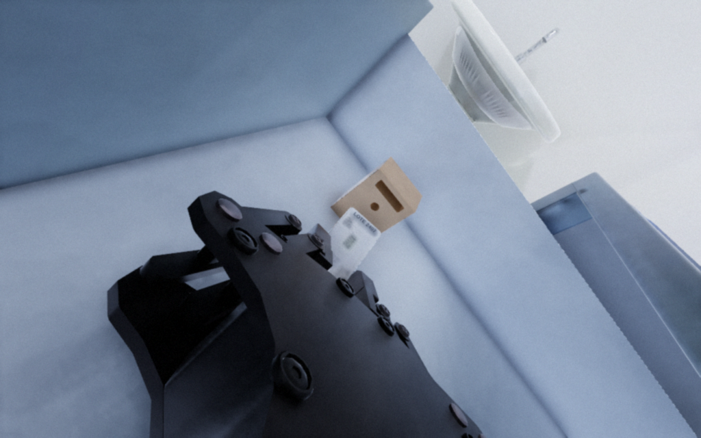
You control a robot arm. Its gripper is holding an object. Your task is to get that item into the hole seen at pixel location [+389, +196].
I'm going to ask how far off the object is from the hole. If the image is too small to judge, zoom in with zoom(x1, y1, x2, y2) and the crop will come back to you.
zoom(310, 160, 440, 290)
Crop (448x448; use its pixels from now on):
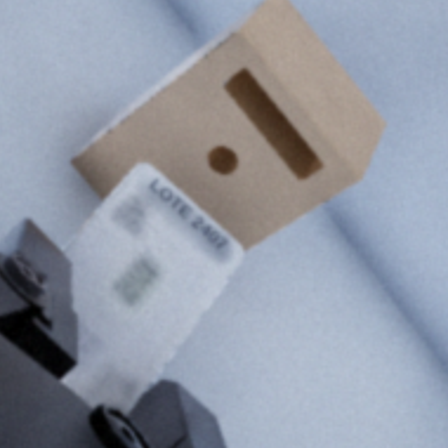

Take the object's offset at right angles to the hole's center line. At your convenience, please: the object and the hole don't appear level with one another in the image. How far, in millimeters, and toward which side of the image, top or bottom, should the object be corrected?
Toward the top, 2.4 mm

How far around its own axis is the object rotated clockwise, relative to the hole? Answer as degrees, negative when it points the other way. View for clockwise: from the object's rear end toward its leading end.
-10

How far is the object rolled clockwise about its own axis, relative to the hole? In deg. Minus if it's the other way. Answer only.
-10

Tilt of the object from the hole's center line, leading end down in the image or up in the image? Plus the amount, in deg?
up, 18 degrees

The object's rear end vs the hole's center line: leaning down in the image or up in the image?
down

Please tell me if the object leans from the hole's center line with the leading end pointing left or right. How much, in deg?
right, 13 degrees

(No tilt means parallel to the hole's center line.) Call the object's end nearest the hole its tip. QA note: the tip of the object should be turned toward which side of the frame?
Left

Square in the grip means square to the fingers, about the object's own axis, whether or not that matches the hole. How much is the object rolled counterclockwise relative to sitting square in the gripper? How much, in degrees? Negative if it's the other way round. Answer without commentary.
+11
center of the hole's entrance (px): [273, 125]
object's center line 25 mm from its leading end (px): [90, 333]
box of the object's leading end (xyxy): [132, 156, 250, 262]
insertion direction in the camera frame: [0.36, -0.43, 0.83]
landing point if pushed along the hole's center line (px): [245, 134]
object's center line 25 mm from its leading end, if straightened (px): [126, 299]
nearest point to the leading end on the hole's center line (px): [222, 200]
